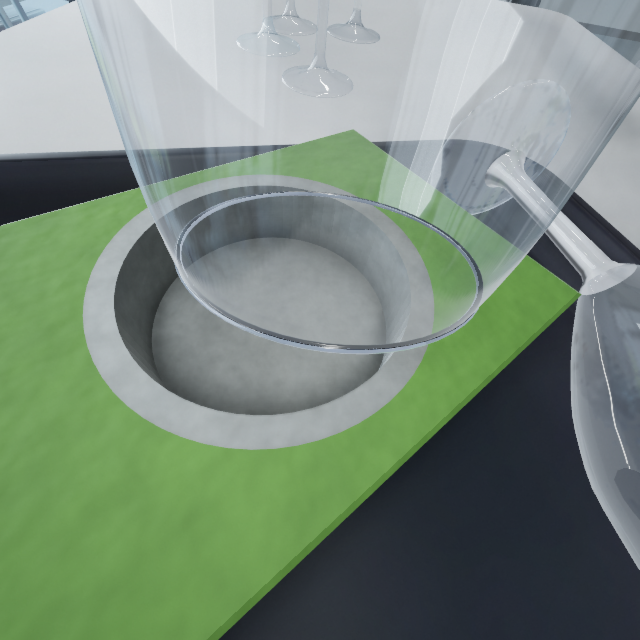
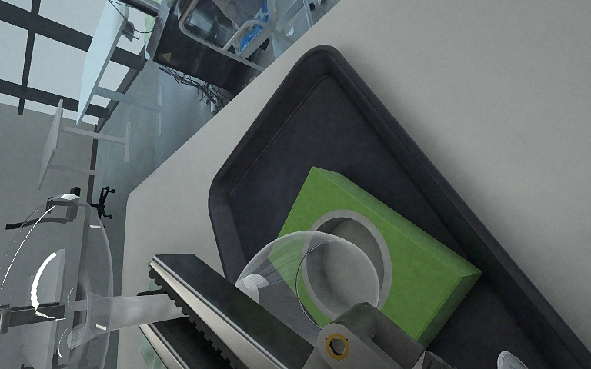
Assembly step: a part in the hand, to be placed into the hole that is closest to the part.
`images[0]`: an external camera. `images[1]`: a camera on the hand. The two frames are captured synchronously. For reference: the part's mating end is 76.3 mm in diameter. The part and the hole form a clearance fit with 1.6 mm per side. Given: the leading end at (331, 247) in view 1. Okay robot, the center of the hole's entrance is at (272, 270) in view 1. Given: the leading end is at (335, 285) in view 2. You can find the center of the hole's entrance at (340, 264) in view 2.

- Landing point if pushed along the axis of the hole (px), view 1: (326, 278)
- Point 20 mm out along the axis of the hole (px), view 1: (268, 210)

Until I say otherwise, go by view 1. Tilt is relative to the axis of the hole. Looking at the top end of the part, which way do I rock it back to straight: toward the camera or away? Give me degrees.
Toward the camera, 15.6°

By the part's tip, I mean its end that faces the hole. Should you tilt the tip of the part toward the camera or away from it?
away
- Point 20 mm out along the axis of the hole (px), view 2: (325, 266)
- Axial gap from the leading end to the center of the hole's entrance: 1.19 cm
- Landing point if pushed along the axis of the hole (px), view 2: (344, 284)

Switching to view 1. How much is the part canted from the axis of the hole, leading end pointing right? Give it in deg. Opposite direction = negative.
-0.4
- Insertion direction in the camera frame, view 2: [0.72, 0.14, 0.68]
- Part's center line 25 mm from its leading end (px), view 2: (321, 287)

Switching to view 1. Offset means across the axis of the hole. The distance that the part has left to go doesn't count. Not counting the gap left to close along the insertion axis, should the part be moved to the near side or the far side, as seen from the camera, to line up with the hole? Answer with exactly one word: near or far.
far

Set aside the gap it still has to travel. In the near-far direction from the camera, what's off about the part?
It's too near the camera.

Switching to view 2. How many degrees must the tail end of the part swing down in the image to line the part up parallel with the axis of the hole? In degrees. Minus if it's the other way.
1.5

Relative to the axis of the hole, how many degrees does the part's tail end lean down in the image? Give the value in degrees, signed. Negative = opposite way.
-1.5

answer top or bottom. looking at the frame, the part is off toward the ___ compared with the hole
bottom

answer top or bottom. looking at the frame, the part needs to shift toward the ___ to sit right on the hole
top
